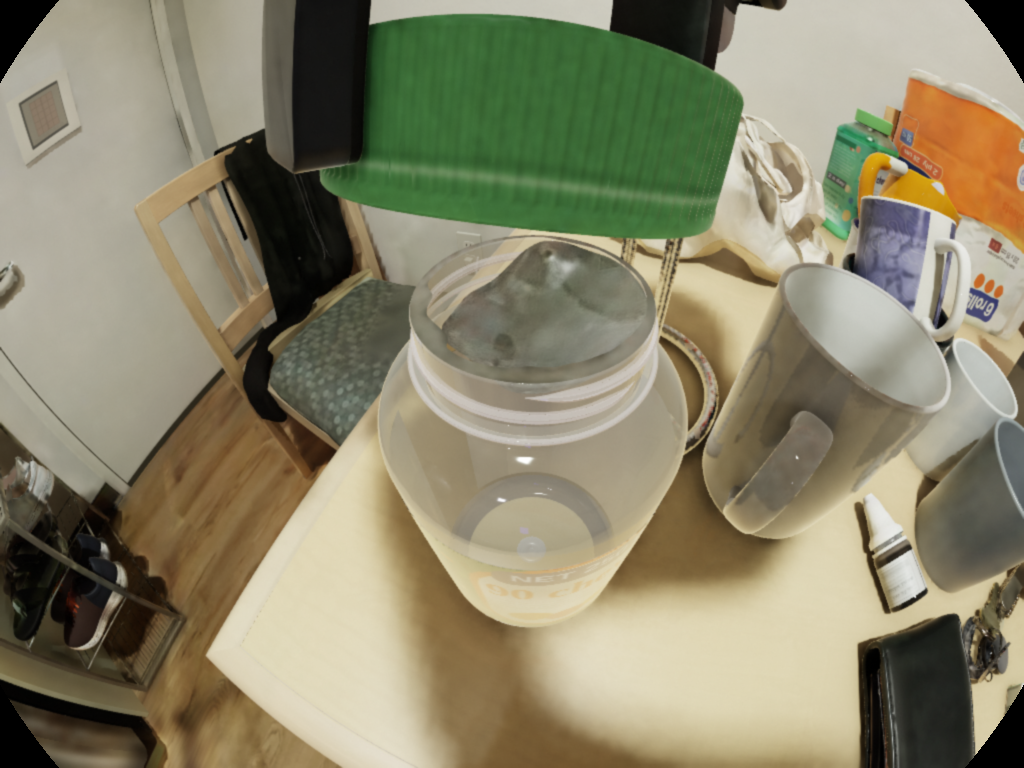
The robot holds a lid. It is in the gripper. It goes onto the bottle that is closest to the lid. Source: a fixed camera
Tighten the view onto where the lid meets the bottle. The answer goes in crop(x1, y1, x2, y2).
crop(200, 0, 780, 580)
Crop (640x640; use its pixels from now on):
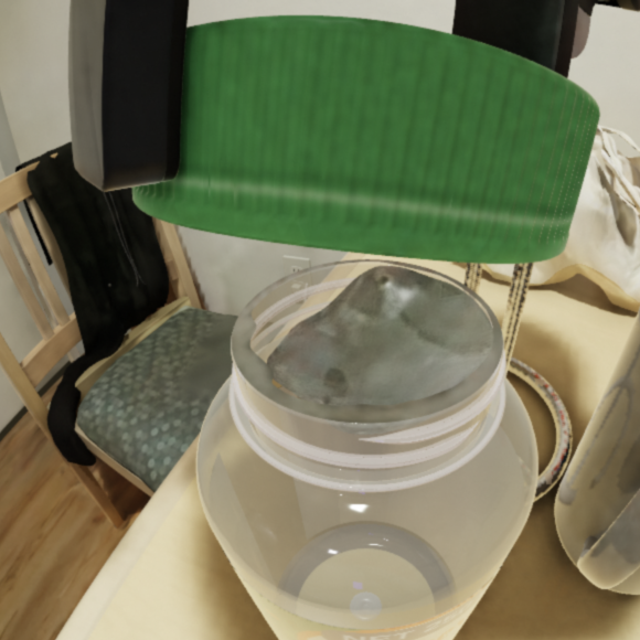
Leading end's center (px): (352, 190)
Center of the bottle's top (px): (367, 321)
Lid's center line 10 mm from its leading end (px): (361, 121)
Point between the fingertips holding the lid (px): (349, 188)
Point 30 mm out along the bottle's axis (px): (364, 154)
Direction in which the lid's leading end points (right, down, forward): [-0.11, 0.76, 0.64]
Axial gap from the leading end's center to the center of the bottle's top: 25.6 mm
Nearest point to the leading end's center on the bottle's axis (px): (365, 182)
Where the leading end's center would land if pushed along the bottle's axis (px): (356, 334)

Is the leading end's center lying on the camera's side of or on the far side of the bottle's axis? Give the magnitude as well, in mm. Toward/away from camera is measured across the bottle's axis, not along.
3.8 mm to the camera's side

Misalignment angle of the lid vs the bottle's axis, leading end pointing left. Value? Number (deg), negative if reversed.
+8.2

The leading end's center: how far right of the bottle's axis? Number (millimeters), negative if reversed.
-1.8

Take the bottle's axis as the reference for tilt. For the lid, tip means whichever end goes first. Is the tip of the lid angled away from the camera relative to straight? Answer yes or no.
no
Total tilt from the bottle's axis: 11.9°
